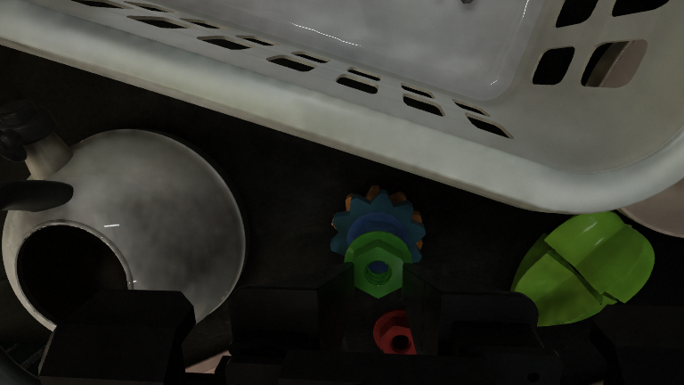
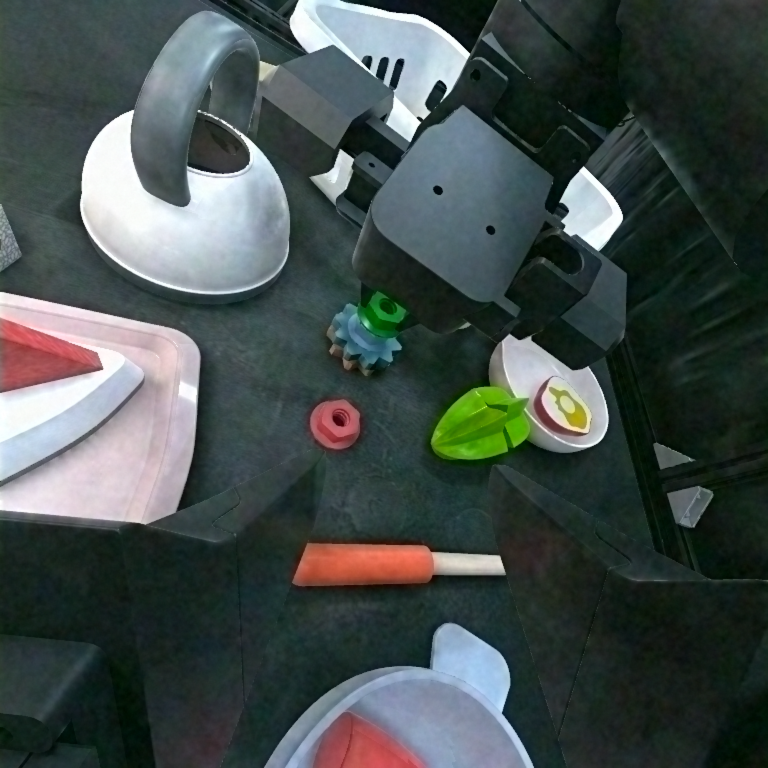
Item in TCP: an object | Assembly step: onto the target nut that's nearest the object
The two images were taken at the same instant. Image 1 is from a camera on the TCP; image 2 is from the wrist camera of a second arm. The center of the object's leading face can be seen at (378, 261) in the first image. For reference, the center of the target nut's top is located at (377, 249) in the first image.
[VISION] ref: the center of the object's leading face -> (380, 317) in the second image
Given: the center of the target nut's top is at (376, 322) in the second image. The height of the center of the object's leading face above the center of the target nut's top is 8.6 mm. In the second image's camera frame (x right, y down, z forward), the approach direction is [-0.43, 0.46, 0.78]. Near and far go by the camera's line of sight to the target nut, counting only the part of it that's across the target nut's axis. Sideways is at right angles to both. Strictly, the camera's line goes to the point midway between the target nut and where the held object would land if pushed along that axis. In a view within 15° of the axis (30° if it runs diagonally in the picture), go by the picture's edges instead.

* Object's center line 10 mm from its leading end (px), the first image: (378, 270)
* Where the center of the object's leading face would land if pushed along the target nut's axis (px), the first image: (377, 254)
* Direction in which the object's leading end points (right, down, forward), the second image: [-0.41, 0.45, 0.79]
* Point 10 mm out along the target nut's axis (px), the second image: (382, 313)
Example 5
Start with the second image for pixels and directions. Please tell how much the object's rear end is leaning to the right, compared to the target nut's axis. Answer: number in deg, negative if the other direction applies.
-1
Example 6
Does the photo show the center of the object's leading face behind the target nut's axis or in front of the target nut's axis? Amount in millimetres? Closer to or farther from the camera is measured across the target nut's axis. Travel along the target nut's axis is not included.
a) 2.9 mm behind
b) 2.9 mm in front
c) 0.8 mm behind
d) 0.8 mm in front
b
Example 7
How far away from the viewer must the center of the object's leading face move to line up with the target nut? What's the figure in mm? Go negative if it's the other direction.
2.9
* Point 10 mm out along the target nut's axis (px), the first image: (377, 257)
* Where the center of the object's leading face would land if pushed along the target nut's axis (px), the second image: (375, 324)
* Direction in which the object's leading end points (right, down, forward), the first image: [0.09, -0.27, 0.96]
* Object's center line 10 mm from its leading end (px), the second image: (386, 308)
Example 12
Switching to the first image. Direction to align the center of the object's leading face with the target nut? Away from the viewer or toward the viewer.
Toward
